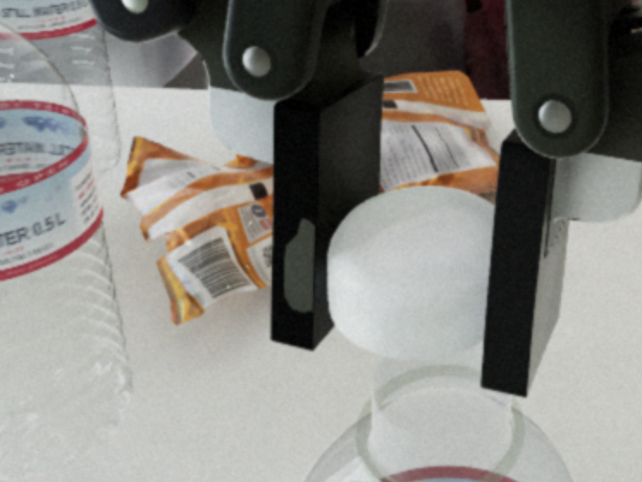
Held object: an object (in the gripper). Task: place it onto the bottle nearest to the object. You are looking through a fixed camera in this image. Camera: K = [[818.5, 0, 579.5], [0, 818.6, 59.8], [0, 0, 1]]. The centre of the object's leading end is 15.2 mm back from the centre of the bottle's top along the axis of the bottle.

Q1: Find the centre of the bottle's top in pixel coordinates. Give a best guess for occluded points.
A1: [443, 380]
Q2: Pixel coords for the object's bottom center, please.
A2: [424, 293]
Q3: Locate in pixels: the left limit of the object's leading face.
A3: [329, 296]
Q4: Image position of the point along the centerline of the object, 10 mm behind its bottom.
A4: [424, 241]
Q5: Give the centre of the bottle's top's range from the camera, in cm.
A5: 14.3 cm
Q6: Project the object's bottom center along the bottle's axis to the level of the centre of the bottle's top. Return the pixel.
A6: [421, 368]
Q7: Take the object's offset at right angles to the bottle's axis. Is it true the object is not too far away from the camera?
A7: No
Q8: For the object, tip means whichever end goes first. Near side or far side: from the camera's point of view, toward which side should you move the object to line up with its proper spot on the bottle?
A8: Near side
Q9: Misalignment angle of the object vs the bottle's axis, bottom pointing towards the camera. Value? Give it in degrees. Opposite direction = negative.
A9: -1
